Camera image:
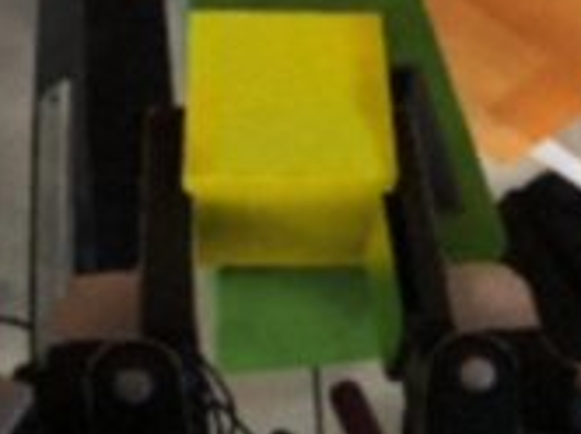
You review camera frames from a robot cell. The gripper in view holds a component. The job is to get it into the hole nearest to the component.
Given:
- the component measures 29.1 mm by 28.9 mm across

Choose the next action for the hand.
Tilt the component's rear end 8.7° farther from the camera, pivoting on its leading end. Turn it 6.1° counterclockwise, as seen from its rear end. Shift the component 10.1 mm right and 15.6 mm farther from the camera. Then slide it straight in.
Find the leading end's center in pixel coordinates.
(278,187)
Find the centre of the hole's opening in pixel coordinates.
(343,141)
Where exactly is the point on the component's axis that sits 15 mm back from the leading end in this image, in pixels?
(283,141)
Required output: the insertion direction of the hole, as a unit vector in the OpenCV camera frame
[-0.06, 0.73, 0.68]
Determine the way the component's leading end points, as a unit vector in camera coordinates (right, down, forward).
[-0.06, 0.62, 0.78]
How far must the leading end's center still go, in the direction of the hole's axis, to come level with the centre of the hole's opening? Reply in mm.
4.5 mm
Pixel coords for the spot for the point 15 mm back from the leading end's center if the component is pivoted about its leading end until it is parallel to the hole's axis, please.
(283,129)
